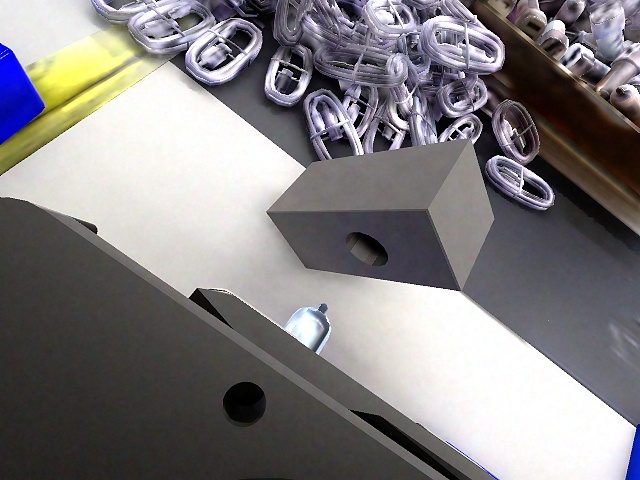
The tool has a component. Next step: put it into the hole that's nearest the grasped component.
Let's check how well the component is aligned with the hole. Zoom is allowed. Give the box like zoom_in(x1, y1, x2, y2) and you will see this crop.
zoom_in(260, 200, 430, 370)
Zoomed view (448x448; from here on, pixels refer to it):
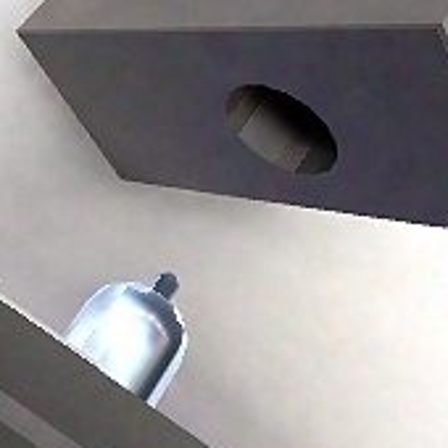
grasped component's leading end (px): (171, 275)
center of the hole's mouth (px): (280, 130)
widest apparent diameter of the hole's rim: 127 px
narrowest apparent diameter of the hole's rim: 67 px
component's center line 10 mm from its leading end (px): (140, 322)
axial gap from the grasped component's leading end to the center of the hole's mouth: 38 mm
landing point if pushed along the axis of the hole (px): (278, 119)
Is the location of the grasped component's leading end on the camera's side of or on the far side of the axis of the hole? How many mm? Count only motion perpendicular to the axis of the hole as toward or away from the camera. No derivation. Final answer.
3 mm to the camera's side
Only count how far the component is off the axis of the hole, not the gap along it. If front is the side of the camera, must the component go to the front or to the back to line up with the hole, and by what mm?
To the back, 3 mm.
